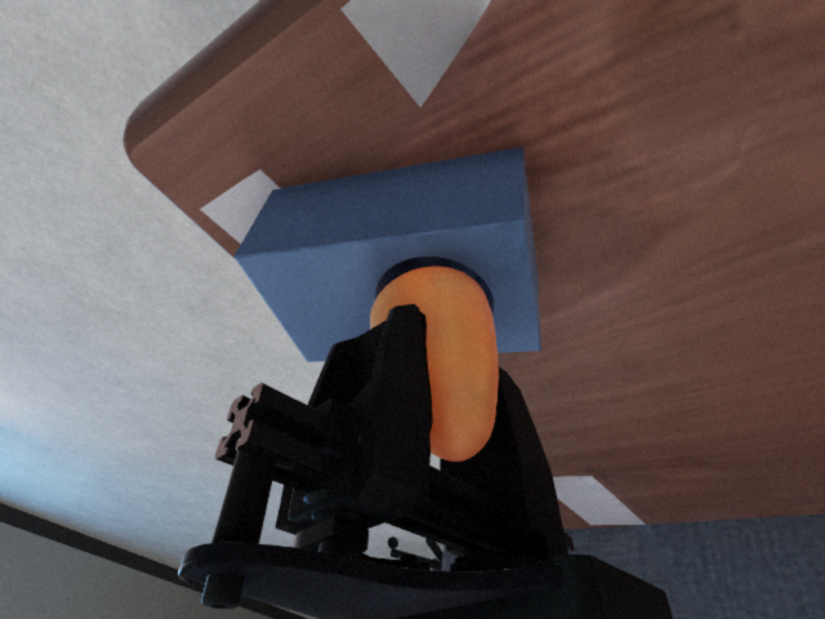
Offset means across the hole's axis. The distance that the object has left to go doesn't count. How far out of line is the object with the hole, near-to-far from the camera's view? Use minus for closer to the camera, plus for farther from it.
-4.7 mm
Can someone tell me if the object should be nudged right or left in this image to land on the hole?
It should be nudged right.
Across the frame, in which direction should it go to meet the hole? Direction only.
right
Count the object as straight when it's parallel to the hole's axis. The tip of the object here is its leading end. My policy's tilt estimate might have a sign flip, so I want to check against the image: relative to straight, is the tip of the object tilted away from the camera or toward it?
The tip is tilted away from the camera.
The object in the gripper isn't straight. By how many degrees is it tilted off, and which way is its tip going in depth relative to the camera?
8.4°, tip away from the camera
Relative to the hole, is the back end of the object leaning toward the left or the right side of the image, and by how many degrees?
Toward the right side, 14.4 degrees
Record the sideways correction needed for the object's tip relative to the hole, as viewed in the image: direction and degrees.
Right, 14.4°
